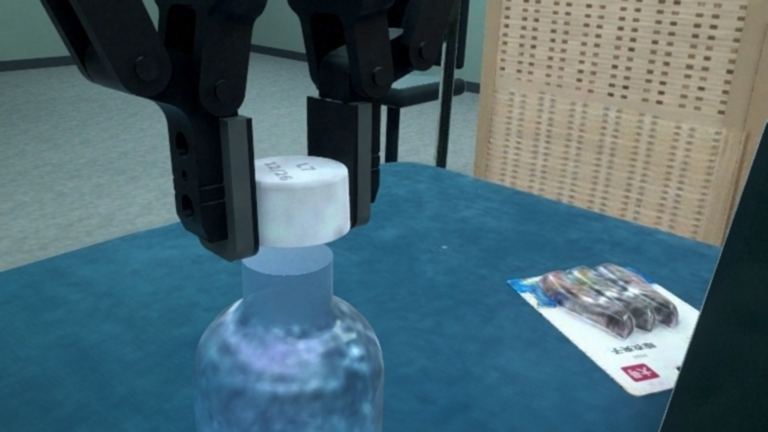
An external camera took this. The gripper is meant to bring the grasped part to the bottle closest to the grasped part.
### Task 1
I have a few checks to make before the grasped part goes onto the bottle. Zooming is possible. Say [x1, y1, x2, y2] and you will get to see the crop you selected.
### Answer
[180, 100, 370, 290]
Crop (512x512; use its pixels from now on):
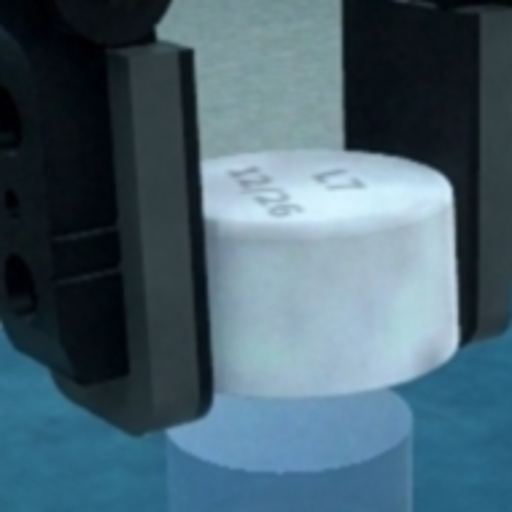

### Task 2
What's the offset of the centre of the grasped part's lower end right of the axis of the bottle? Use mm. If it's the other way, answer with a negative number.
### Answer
2

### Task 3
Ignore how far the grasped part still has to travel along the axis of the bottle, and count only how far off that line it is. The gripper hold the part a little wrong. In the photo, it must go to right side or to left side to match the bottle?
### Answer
Left side

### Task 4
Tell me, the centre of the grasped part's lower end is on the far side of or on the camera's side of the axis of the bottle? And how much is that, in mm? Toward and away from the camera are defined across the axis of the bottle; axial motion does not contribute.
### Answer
0 mm

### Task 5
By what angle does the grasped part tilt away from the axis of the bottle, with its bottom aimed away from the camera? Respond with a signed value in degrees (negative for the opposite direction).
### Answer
-3

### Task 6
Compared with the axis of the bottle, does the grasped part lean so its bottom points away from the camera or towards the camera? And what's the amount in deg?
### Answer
3 degrees towards

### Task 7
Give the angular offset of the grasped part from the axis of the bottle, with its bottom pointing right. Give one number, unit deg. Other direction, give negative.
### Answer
2

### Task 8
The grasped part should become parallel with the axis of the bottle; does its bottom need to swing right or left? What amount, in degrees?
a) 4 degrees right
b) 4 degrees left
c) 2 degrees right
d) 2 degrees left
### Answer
d

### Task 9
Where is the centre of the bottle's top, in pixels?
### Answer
[289, 417]

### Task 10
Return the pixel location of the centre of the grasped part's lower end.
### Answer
[305, 344]

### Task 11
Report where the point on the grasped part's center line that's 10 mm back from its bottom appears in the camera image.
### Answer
[301, 253]

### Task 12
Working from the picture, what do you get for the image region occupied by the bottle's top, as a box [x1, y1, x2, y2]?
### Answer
[164, 369, 411, 472]

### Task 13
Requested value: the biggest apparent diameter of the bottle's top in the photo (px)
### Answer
248

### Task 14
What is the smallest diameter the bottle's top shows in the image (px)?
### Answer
103

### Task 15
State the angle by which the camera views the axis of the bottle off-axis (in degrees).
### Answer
65

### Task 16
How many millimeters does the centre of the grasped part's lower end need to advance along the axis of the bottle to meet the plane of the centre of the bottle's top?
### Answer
8 mm

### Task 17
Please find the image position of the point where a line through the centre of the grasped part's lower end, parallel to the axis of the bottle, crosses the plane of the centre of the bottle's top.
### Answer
[306, 416]
